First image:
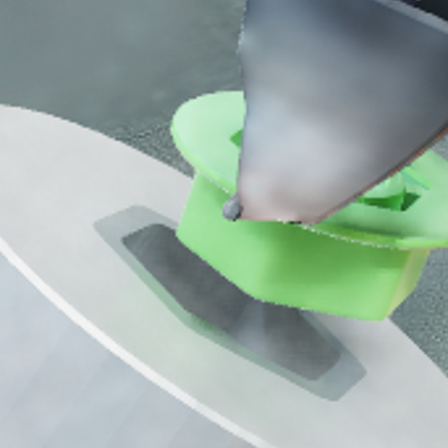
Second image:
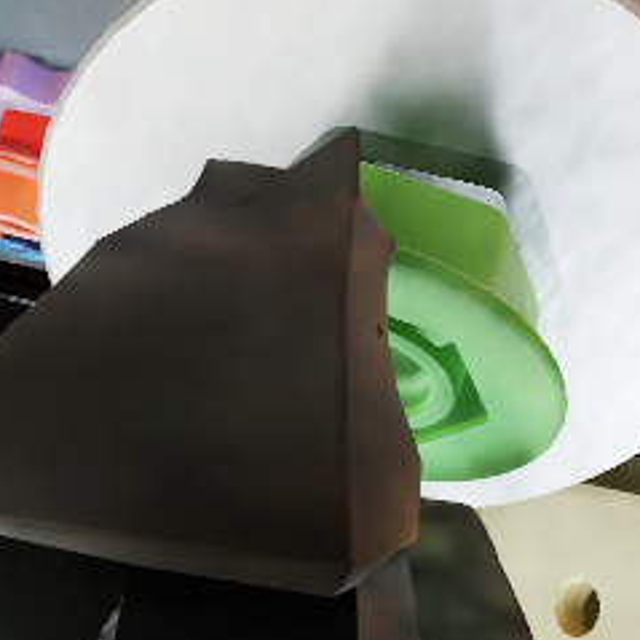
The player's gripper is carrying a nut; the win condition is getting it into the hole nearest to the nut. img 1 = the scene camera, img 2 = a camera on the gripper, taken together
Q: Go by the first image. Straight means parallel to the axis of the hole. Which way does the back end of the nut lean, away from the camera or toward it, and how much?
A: Toward the camera, 8 degrees.
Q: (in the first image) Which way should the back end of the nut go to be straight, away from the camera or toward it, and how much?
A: Away from the camera, 8 degrees.
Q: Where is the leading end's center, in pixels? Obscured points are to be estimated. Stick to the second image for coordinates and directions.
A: (397, 261)
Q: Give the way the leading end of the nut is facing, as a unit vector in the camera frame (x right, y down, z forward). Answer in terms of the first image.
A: [-0.35, 0.90, 0.27]
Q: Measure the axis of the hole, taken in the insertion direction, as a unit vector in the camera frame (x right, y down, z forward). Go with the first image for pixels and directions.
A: [-0.59, 0.80, 0.11]
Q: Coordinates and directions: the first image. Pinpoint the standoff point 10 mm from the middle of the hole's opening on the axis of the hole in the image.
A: (287, 225)
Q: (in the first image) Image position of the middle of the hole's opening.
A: (233, 300)
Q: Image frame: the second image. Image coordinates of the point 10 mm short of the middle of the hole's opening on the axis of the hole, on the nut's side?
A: (385, 345)
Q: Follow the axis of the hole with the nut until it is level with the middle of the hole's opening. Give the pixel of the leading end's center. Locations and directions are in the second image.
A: (402, 223)
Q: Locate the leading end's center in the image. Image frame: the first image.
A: (297, 262)
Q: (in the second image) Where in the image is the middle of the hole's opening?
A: (394, 275)
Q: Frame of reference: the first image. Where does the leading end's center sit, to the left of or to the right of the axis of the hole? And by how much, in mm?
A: Right, 3.2 mm
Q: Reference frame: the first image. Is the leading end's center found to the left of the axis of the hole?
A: No
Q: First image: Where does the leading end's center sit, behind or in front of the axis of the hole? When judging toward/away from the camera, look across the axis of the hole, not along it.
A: Behind
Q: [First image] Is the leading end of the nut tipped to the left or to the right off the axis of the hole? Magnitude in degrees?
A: Right, 15 degrees
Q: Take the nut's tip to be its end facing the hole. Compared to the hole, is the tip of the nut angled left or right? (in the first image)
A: Right.
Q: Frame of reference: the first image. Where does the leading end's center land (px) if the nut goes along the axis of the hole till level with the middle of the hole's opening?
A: (266, 305)
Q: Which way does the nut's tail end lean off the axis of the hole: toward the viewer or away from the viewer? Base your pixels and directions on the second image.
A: Away
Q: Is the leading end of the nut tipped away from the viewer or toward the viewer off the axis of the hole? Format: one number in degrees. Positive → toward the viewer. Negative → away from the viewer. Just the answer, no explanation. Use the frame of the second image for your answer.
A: 15
